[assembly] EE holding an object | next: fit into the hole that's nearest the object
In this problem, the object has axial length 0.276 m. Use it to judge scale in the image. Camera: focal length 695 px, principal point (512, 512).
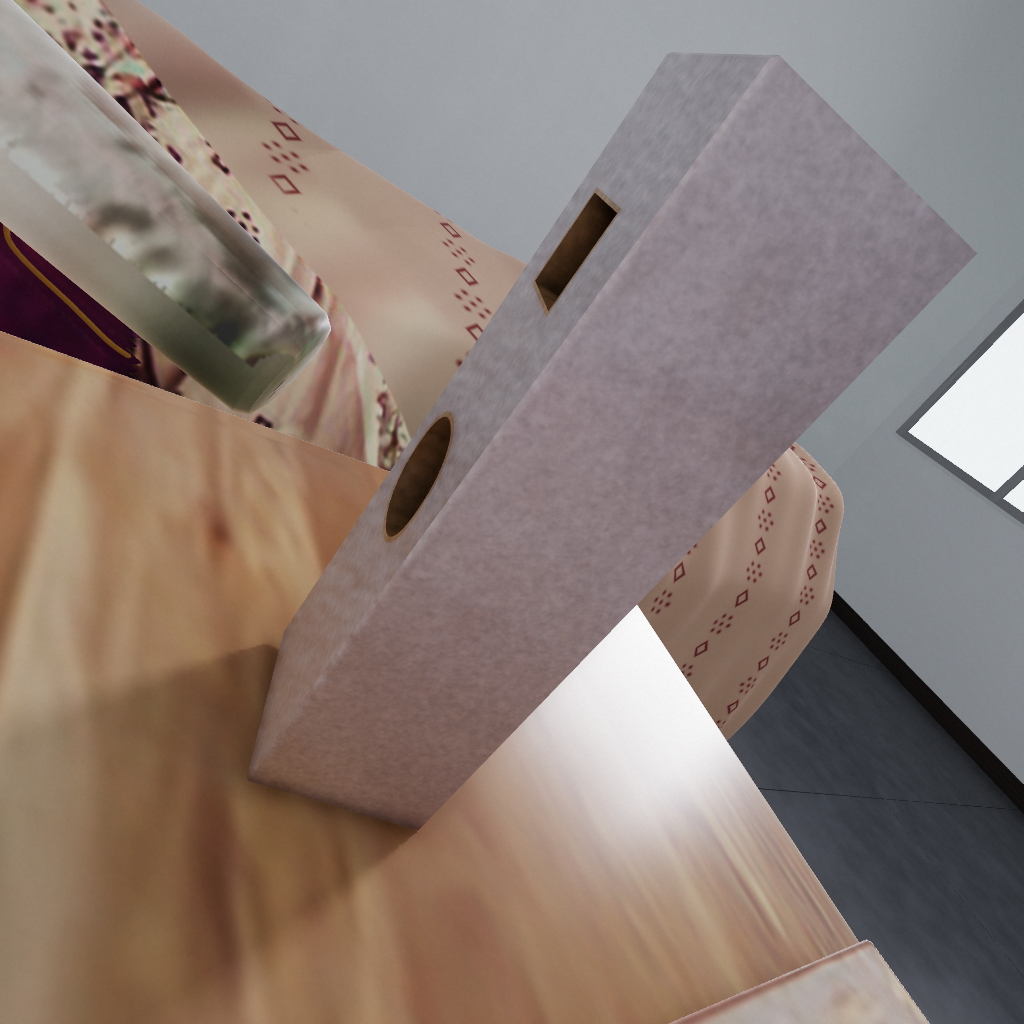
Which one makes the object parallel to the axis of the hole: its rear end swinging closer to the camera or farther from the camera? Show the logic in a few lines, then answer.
If it were straight, the object would be seen about 88° from end-on
It's seen about 96° from end-on
Its rear end leans 96 - 88 = 8° farther from the camera, so its leading end points closer to the camera
So: Closer
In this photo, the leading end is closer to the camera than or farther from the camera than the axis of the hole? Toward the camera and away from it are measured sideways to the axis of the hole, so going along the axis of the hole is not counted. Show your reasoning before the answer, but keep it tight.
Leading end at (294, 374), hole at (417, 475)
Gap along the axis ≈ 29.6 mm
Pushed straight in, it lands at (440, 452)
Its miss has a component of 10.3 px closer to the camera
Scale that way ≈ 1.29 px/mm
Offset = 10.3 / 1.29 = 8.0 mm
So: Closer
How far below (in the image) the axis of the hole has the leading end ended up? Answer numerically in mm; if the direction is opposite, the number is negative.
-6.1
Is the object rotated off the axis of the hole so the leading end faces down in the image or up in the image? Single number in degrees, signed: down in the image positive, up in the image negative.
15
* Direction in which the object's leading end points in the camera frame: [0.71, 0.66, 0.25]
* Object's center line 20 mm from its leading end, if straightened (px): (178, 312)
